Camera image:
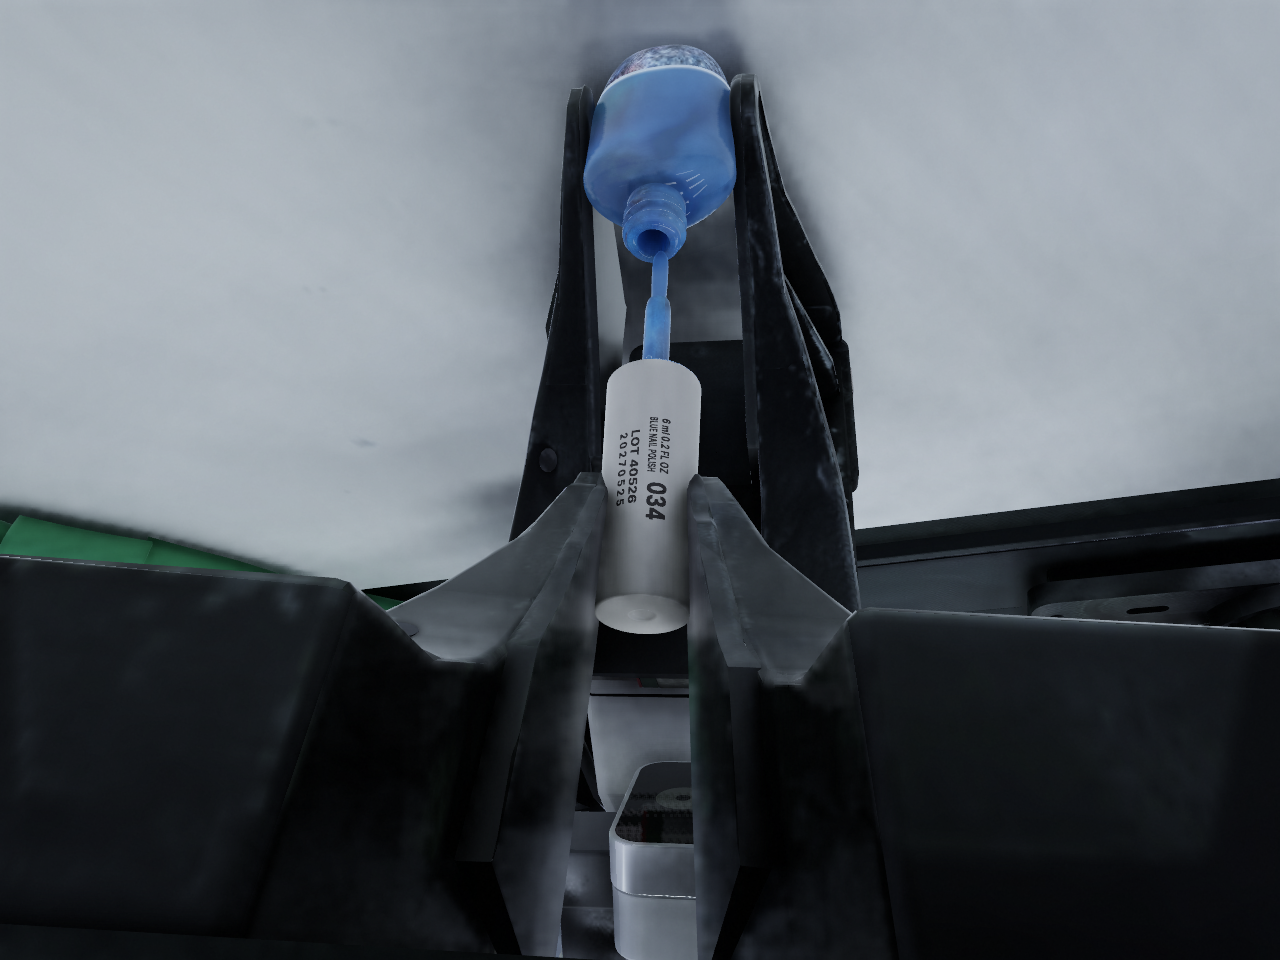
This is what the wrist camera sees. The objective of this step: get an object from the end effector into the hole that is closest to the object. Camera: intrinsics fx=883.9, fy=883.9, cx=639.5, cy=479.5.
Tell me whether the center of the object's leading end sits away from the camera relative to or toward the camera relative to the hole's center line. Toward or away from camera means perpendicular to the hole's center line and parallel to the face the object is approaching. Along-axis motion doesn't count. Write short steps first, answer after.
Leading end at [661, 253], hole at [653, 242]
Gap along the axis ≈ 0.2 mm
Pushed straight in, it lands at [661, 252]
Its miss has a component of 9.3 px away from the camera
Scale that way ≈ 3.94 px/mm
Offset = 9.3 / 3.94 = 2.4 mm
Answer: Away
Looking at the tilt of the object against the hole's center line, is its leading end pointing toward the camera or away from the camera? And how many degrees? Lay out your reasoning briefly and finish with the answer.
If it were straight, the object would be seen about 42° from end-on
It's seen about 43° from end-on
Its back end leans 43 - 42 = 1° away from the camera, so its leading end points toward the camera
Answer: Toward, 1°
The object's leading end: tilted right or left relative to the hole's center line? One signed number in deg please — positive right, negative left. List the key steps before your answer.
Leading end at [661, 253]
50 mm back along its center line: [650, 462]
If it were straight, that would be at [647, 459]
The difference has a component of 3.1 px right
At about 6.0 px/mm, that's 3.1 / 6.0 = 0.5 mm
Its back end leans asin(0.5 / 50) = 1° that way, so its leading end points left
Answer: -1
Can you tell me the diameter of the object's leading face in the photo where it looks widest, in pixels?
14 px
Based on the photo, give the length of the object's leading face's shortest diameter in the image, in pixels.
10 px
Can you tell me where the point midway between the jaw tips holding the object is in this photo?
[649, 468]
